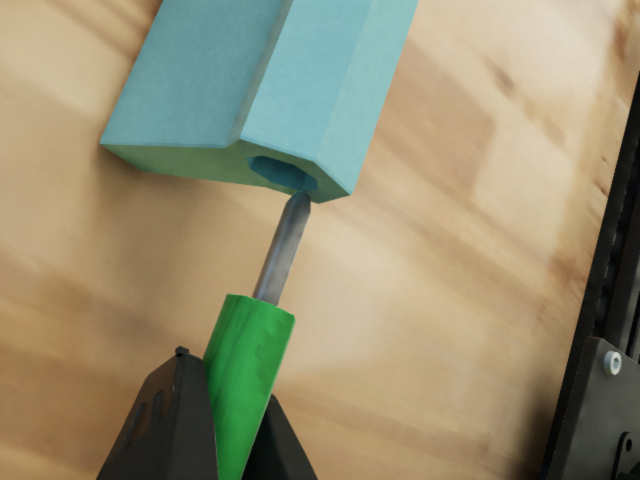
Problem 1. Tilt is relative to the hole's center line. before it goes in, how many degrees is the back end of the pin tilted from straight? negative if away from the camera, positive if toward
+2°

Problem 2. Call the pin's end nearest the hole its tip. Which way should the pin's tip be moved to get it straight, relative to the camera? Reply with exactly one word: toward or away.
toward

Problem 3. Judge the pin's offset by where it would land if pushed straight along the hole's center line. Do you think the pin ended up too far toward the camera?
No

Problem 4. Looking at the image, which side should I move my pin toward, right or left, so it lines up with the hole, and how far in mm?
Left, 5.0 mm

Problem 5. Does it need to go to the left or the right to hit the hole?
left
